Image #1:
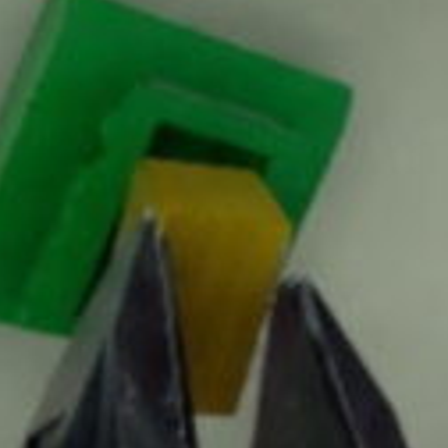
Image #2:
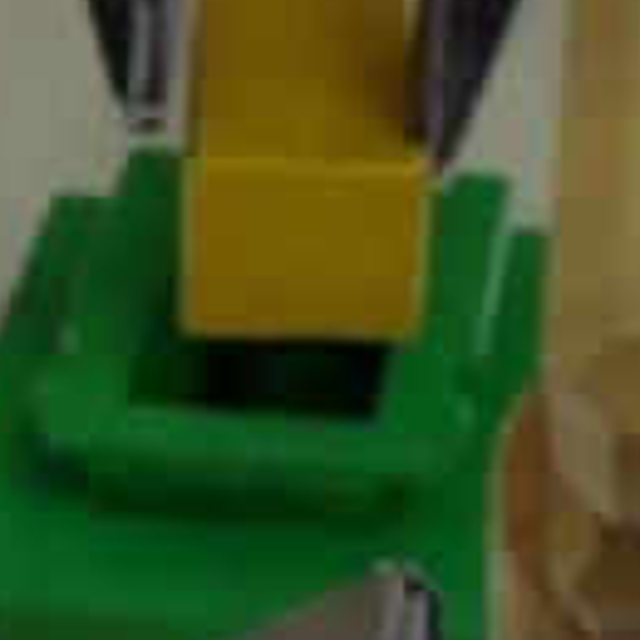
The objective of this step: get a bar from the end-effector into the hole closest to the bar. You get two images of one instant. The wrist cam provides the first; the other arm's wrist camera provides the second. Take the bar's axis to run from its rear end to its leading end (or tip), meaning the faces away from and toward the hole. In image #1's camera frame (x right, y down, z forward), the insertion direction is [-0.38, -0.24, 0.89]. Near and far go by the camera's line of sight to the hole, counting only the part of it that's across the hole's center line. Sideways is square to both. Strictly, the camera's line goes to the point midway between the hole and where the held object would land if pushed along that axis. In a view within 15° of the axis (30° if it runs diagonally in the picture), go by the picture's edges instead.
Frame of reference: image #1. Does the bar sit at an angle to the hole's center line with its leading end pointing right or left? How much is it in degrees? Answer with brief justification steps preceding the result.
Leading end at x=173, y=256
10 mm back along its center line: x=192, y=299
If it were straight, that would be at x=200, y=295
The difference has a component of 8.4 px left
At about 8.76 px/mm, that's 8.4 / 8.76 = 1.0 mm
Its rear end leans asin(1.0 / 10) = 6° that way, so its leading end points right
So: right, 6°
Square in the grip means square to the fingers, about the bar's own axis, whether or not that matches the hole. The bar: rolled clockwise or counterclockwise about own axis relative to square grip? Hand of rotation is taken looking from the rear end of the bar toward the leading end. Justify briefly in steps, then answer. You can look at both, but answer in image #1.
Across its leading end, its midline runs from x=111, y=250 to x=232, y=261
Square in the fingers, that would run from x=114, y=242 to x=229, y=269
So it's rolled about 8° counterclockwise
So: counterclockwise
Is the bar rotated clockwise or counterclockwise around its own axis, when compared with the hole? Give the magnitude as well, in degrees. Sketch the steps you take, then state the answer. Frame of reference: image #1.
Across its leading end, its midline runs from x=111, y=250 to x=232, y=261
Matched to the hole, that would run from x=115, y=239 to x=228, y=271
So it's rolled about 10° counterclockwise
So: counterclockwise, 10°
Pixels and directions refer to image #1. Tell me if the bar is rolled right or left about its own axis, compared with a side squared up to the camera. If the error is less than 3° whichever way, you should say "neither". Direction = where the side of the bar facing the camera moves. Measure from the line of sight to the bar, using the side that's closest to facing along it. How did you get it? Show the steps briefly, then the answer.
Across its leading end, its midline runs from x=111, y=250 to x=232, y=261
Square to the camera, that would run from x=114, y=284 to x=231, y=228
So it's rolled about 35° right
So: right
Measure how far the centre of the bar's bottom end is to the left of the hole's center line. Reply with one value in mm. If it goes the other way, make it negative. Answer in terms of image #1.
1.8
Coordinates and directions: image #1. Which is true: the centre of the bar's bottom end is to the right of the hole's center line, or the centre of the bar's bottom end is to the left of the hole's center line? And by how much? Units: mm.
left, 1.8 mm
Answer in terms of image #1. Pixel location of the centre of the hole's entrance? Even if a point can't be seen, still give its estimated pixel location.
x=175, y=234
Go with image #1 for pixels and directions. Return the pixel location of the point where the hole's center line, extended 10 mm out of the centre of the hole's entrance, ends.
x=201, y=271
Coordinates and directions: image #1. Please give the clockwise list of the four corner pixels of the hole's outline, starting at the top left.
x=157, y=119, x=274, y=155, x=192, y=341, x=72, y=316
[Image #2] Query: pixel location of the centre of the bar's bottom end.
x=298, y=239
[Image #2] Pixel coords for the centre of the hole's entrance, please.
x=282, y=291
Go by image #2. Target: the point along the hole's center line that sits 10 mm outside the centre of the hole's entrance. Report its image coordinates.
x=276, y=178
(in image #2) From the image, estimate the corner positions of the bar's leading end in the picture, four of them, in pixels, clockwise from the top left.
x=190, y=141, x=402, y=150, x=418, y=347, x=180, y=341
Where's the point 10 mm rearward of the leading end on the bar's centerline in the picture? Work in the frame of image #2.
x=304, y=119
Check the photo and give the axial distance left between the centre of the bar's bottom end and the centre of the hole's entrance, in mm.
3.8 mm
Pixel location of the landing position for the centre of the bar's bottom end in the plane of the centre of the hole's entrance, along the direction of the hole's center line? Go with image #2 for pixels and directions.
x=300, y=281
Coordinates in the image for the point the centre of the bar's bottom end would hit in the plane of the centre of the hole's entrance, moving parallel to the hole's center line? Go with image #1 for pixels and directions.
x=164, y=242
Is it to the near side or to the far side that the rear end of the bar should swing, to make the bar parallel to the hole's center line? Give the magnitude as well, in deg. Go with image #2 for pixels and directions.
near side, 3°
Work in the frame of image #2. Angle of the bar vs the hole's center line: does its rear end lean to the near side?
no
